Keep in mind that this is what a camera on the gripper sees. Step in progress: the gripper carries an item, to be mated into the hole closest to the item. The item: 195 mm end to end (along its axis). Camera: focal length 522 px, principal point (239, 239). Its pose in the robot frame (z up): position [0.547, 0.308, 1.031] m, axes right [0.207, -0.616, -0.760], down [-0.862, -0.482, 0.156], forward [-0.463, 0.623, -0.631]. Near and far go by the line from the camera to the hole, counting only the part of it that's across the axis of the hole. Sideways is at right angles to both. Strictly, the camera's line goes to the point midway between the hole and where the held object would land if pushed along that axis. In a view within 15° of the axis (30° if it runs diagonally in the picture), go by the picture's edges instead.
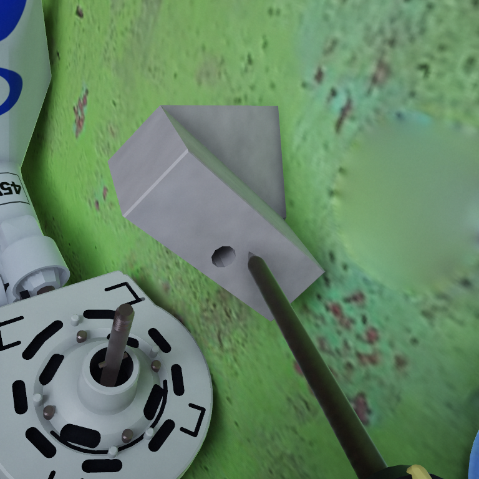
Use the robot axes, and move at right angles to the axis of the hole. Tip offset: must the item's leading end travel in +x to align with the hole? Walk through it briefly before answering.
Move right ≈ -8.4 mm, along [0.60, -0.28, -0.75]
Move away from the camera ≈ 0.3 mm, along [-0.80, -0.21, -0.56]
x: -8.4 × 0.6 + 0.3 × -0.8 = -5.3 mm
Answer: No
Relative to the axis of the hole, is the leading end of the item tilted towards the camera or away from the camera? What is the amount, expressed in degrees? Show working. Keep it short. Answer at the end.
If it were straight, the item would be seen about 38° from end-on
It's seen about 31° from end-on
Its rear end leans 38 - 31 = 7° towards the camera, so its leading end points away from the camera
Answer: Away, 7 deg
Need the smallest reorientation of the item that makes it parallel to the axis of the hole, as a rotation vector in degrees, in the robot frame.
[5, -2, -4]
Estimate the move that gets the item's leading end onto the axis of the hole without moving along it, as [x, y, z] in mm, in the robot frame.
[-5.2, 2.3, 6.2]
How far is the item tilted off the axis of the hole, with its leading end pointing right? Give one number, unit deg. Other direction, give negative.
2
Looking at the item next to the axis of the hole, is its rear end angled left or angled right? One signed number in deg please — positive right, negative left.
-2
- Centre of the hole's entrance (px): (223, 256)
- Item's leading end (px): (248, 251)
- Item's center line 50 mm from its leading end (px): (298, 339)
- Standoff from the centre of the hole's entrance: 4.7 mm
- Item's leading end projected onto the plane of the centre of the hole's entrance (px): (244, 244)
